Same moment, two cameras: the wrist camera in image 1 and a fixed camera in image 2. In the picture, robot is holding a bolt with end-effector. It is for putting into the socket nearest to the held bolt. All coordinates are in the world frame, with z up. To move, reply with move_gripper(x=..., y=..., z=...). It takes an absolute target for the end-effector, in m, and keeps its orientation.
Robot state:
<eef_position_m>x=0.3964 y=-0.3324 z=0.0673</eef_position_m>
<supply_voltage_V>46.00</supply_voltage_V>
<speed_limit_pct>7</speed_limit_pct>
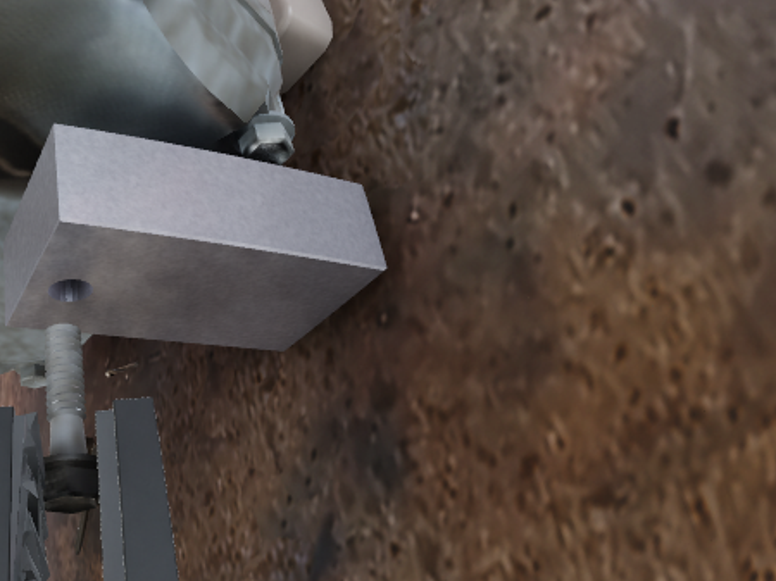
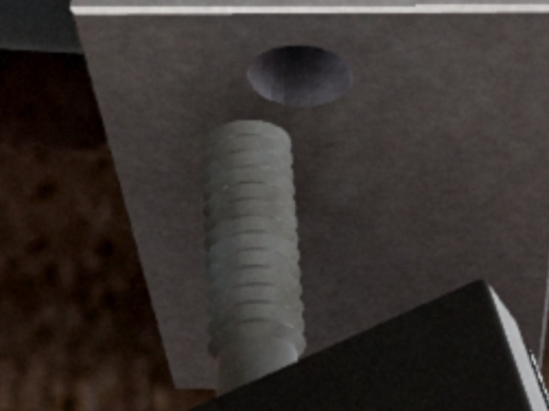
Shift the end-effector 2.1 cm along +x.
move_gripper(x=0.4174, y=-0.3324, z=0.0673)
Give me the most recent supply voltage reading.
46.00 V
